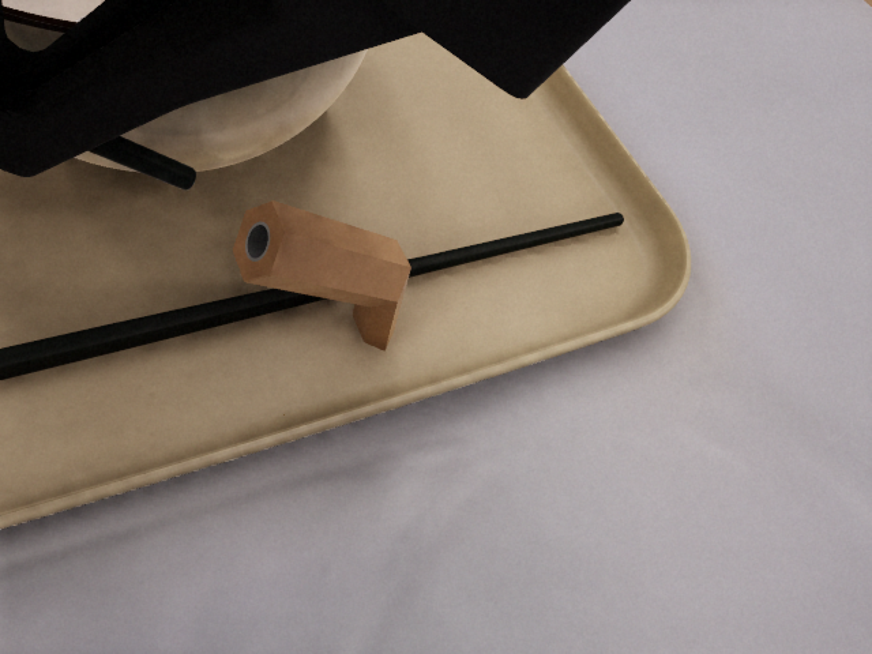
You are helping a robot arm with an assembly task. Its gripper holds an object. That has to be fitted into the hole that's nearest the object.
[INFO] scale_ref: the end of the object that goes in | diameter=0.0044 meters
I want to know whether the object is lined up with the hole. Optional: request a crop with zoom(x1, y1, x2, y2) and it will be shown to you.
zoom(140, 130, 320, 310)
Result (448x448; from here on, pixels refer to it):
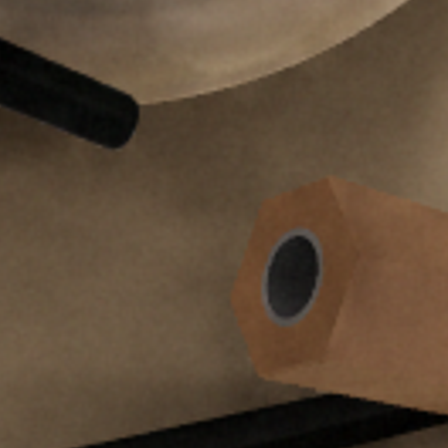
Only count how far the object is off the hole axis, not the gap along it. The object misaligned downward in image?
No
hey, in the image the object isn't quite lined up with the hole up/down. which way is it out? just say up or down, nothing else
up
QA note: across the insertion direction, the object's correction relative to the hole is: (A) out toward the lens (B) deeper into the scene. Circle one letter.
A
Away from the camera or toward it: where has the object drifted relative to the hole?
Away from it
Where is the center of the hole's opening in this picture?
(291, 277)
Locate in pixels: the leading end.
(131, 127)
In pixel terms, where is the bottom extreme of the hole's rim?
(281, 317)
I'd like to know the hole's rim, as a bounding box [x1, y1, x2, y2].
[266, 235, 318, 318]
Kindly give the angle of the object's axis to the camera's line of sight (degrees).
72
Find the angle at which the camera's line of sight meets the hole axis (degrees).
56
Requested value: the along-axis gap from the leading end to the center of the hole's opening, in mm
14
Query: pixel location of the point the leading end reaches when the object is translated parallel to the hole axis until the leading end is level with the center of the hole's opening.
(295, 178)
